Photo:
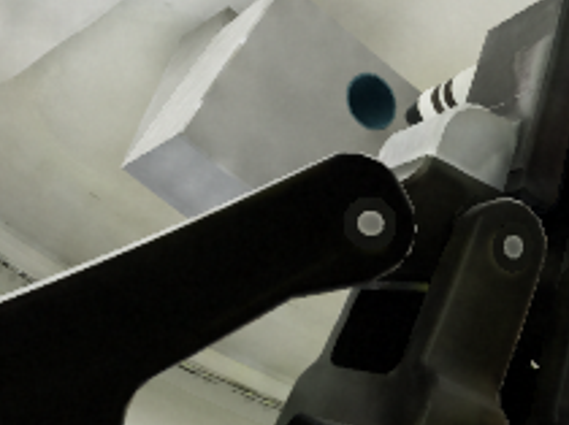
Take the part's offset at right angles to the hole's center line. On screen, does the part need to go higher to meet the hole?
Yes
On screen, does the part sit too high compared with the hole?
No
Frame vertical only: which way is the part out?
Toward the bottom
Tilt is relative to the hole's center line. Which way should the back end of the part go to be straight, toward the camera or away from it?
Away from the camera, by 4.8°.
